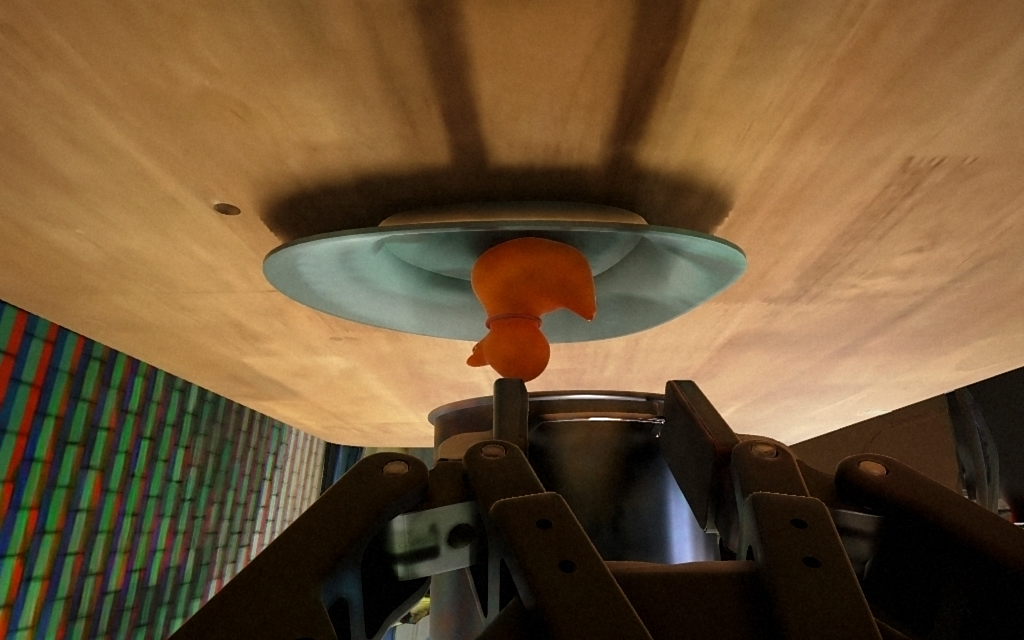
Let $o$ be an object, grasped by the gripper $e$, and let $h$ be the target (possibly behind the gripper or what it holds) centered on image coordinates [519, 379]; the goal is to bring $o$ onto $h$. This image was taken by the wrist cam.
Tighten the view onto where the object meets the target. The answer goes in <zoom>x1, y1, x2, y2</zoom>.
<zoom>350, 200, 790, 640</zoom>
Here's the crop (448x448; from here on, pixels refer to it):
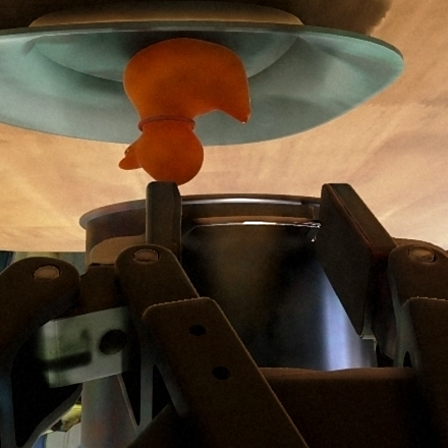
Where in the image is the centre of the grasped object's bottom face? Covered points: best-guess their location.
[222, 220]
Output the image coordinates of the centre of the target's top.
[172, 182]
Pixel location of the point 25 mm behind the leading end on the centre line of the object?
[224, 296]
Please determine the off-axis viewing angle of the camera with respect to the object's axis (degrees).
81°
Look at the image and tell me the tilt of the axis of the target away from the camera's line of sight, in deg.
77°
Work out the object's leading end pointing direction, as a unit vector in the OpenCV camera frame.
[-0.01, -0.95, 0.30]
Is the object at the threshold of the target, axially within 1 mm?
No
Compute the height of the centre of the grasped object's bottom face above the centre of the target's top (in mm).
16.1 mm
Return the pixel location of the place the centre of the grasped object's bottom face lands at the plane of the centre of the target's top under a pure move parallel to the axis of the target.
[221, 173]
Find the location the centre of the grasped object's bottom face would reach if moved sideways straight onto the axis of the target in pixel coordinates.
[172, 226]
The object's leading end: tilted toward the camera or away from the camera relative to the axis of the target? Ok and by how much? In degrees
Toward, 1°
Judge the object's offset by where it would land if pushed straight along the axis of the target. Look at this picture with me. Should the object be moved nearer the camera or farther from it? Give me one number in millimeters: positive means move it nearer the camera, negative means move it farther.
-13.0 mm
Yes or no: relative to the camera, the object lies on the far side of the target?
No
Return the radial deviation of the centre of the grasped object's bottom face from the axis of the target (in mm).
21.6 mm
